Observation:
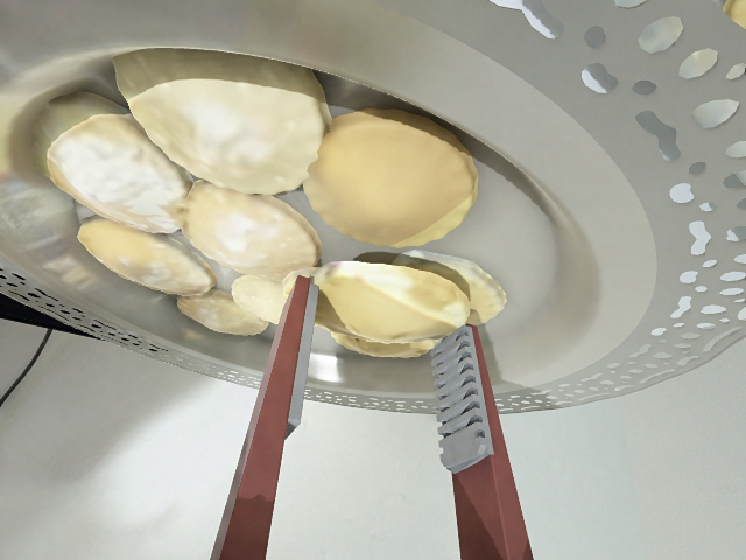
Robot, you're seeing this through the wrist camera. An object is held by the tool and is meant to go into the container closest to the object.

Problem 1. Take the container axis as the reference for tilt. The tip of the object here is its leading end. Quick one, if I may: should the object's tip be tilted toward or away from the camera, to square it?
Toward

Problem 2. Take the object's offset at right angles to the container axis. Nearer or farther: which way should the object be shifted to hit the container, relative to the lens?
Farther

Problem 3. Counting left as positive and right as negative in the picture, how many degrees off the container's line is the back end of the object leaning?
-4°

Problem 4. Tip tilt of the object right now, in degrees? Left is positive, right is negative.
+4°

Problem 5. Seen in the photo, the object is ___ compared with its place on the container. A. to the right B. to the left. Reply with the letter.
A

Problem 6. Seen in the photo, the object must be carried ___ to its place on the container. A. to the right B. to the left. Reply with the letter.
B
